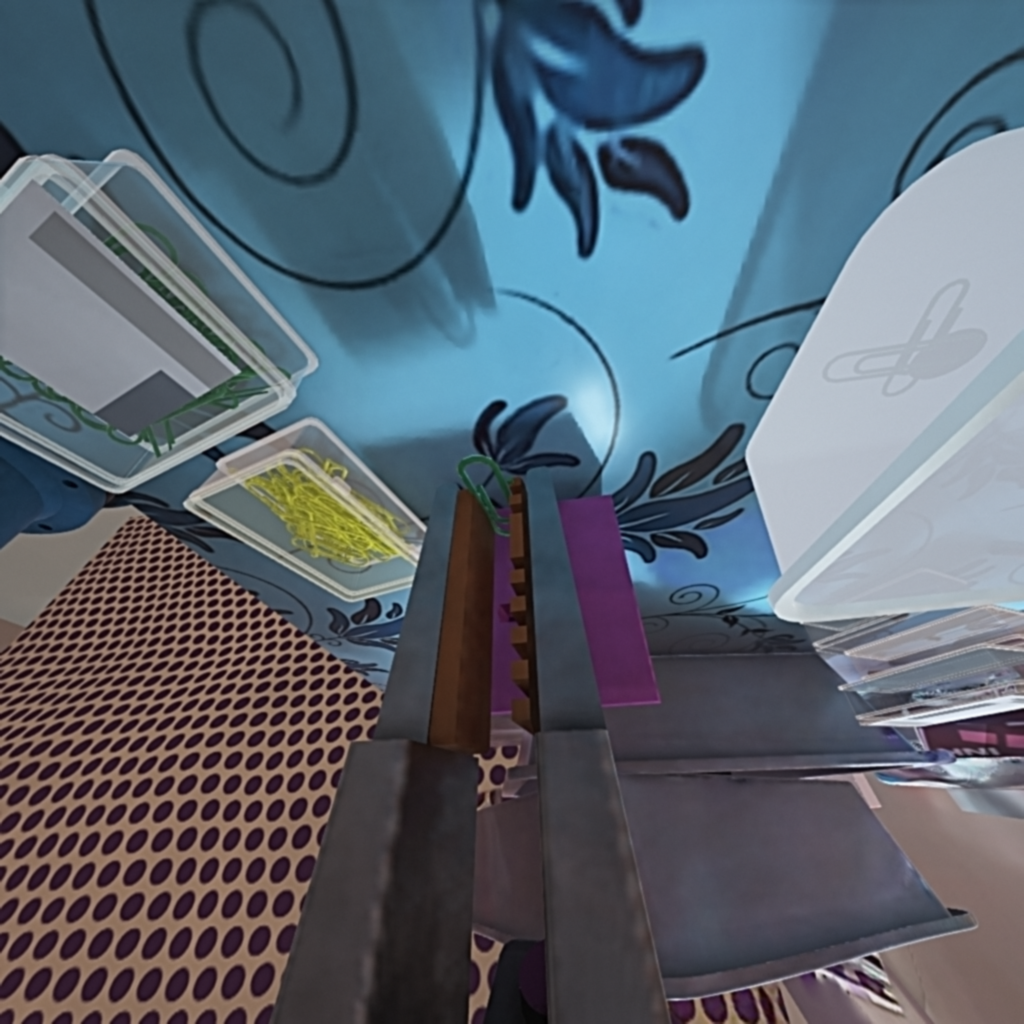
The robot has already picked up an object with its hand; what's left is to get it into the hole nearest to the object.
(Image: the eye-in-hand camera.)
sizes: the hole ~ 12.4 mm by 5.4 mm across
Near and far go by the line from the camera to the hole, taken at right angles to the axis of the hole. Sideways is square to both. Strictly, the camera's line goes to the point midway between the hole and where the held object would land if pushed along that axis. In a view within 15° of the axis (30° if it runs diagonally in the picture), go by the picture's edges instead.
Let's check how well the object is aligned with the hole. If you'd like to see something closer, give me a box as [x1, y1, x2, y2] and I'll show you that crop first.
[420, 410, 680, 670]
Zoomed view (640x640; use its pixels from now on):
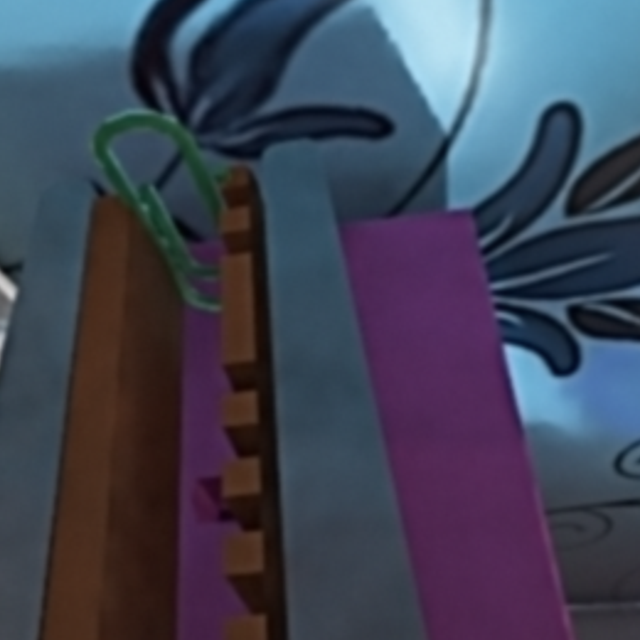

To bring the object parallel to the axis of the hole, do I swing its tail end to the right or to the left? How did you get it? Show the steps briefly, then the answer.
Leading end at x=235, y=305
20 mm back along its center line: x=177, y=192
If it were straight, that would be at x=193, y=186
The difference has a component of 16.7 px to the left
At about 14.14 px/mm, that's 16.7 / 14.14 = 1.2 mm
Its tail end leans asin(1.2 / 20) = 3° that way, so its leading end points to the right
So: right

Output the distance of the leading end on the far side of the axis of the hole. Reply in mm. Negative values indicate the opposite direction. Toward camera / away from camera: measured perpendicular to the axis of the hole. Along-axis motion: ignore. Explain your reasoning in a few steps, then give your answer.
Leading end at x=235, y=305, hole at x=242, y=496
Gap along the axis ≈ 32.2 mm
Pushed straight in, it lands at x=273, y=415
Its miss has a component of 59.2 px further from the camera
Scale that way ≈ 8.1 px/mm
Offset = 59.2 / 8.1 = 7.3 mm
So: 7.3

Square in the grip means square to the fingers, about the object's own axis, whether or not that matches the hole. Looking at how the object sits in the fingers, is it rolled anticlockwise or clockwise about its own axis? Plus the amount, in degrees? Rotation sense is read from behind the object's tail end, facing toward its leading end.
1° clockwise

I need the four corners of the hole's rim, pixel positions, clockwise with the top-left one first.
x=190, y=479, x=292, y=468, x=296, y=514, x=192, y=524

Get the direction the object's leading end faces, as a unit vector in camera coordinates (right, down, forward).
[0.21, 0.46, 0.86]

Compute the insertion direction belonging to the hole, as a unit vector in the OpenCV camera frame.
[0.16, 0.48, 0.86]

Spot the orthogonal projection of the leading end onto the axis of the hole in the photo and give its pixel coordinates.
x=190, y=410

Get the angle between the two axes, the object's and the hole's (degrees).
3
